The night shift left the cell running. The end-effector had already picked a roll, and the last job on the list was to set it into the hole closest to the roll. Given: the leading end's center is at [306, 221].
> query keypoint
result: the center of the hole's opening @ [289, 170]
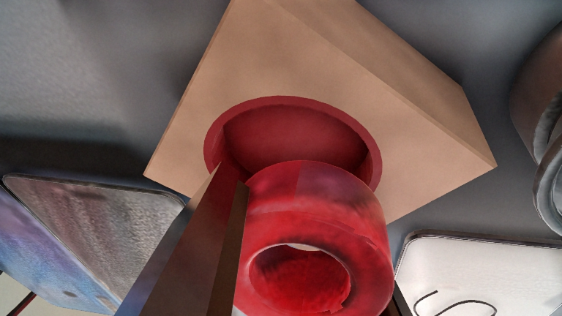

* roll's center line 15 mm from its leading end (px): [298, 282]
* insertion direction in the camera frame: [0.15, -0.70, 0.70]
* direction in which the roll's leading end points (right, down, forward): [0.16, -0.51, 0.84]
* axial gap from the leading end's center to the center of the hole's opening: 8.1 mm
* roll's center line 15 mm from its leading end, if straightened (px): [299, 293]
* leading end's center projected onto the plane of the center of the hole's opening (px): [310, 191]

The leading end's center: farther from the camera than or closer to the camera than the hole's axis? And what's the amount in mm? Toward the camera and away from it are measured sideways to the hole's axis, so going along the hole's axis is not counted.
farther, 6.0 mm

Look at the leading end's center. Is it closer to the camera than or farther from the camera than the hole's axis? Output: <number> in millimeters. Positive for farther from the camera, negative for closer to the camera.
6.0

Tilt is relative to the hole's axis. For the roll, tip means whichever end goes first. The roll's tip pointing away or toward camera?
away

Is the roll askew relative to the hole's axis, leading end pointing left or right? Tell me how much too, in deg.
right, 2.0°
